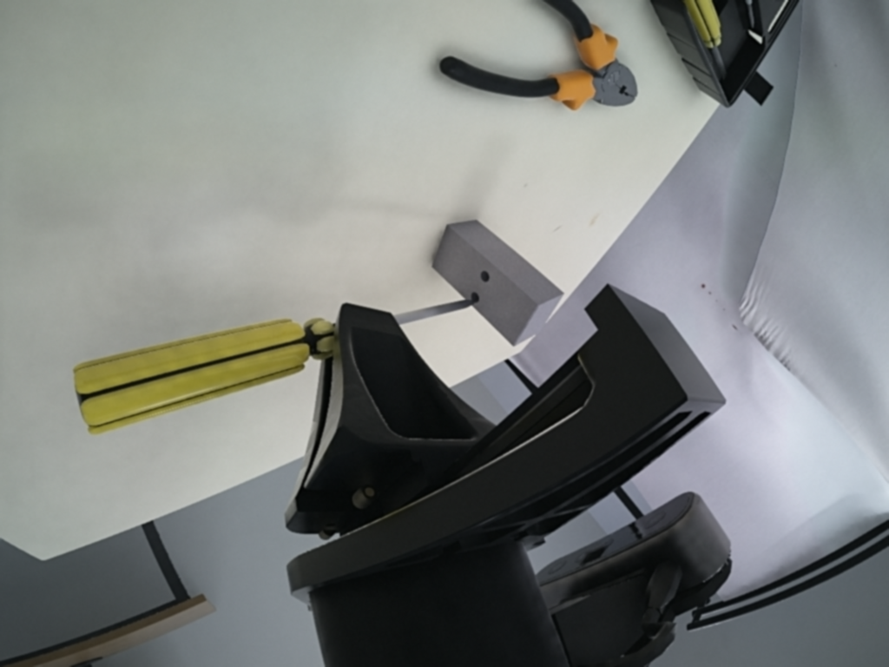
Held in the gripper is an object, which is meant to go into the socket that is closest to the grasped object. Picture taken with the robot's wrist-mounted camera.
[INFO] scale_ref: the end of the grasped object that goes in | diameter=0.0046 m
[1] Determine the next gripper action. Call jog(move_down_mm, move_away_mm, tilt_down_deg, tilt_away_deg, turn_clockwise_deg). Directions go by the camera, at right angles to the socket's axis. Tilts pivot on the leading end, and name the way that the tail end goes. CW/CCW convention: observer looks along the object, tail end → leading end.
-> jog(-2.0, -0.2, 4, 13, 0)
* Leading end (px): (473, 301)
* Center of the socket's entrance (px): (475, 297)
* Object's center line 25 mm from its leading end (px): (445, 308)
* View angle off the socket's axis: 45 degrees
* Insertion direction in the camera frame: [0.72, -0.30, 0.62]
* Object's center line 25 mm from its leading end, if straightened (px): (439, 314)
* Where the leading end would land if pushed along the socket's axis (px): (476, 301)
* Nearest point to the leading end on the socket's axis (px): (472, 298)
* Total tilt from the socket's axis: 13 degrees
